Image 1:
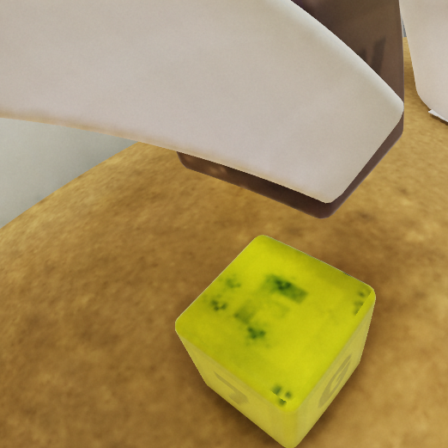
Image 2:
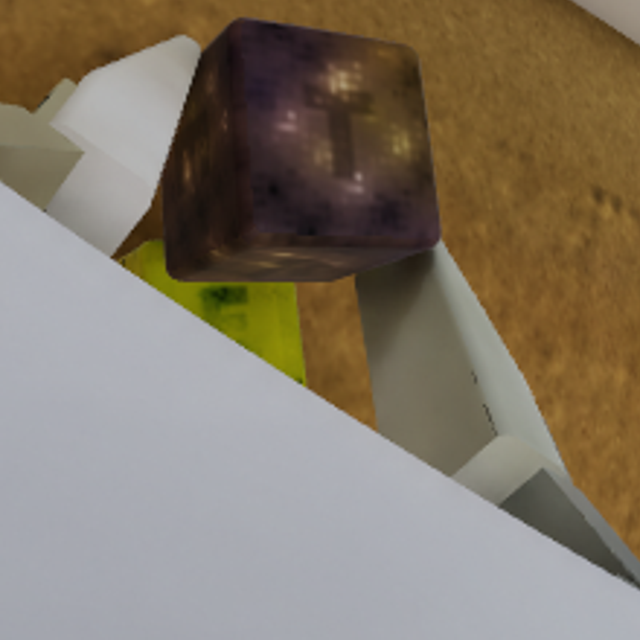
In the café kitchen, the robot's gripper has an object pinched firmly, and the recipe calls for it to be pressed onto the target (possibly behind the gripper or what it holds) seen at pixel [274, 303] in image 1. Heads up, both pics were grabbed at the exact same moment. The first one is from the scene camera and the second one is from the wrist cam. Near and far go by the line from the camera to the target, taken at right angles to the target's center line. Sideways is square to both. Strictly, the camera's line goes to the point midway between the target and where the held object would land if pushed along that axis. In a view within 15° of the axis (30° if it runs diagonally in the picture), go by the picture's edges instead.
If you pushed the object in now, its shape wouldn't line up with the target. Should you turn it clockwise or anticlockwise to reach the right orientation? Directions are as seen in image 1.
Turn it anticlockwise.
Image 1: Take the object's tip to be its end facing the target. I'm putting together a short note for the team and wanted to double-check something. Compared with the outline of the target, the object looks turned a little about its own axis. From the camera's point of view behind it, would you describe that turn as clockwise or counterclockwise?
Clockwise
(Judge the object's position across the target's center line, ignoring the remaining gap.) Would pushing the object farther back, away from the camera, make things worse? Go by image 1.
Yes
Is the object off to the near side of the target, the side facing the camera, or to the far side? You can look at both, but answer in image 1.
far
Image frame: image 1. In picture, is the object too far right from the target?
Yes
